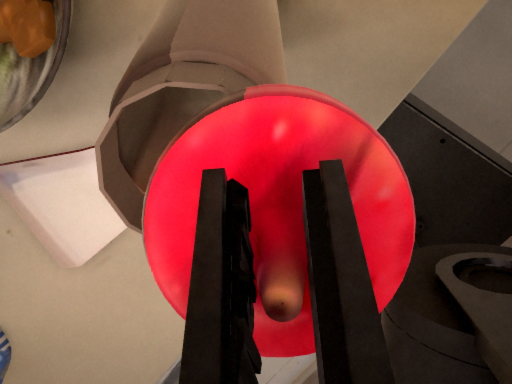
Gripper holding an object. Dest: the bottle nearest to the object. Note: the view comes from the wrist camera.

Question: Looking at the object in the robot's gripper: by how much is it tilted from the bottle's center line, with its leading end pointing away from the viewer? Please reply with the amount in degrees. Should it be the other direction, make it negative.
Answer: 20.7
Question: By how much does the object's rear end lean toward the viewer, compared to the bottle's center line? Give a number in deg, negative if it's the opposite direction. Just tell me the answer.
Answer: 20.7
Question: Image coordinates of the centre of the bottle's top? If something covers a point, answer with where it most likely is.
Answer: (192, 175)
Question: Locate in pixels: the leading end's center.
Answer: (275, 207)
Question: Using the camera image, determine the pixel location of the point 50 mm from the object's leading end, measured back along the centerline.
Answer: (277, 274)
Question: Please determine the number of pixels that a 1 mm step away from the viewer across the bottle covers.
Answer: 3.1
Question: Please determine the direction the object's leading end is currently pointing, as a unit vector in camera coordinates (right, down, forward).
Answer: [0.03, -0.17, 0.98]
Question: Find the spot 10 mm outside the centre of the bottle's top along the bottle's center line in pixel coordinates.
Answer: (187, 193)
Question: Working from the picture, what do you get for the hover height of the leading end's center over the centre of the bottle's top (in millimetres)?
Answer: 16.2 mm
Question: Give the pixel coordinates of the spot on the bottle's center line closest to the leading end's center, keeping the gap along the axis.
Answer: (184, 206)
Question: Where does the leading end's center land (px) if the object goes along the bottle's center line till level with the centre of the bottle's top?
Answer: (274, 176)
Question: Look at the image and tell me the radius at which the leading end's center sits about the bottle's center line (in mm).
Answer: 23.1 mm
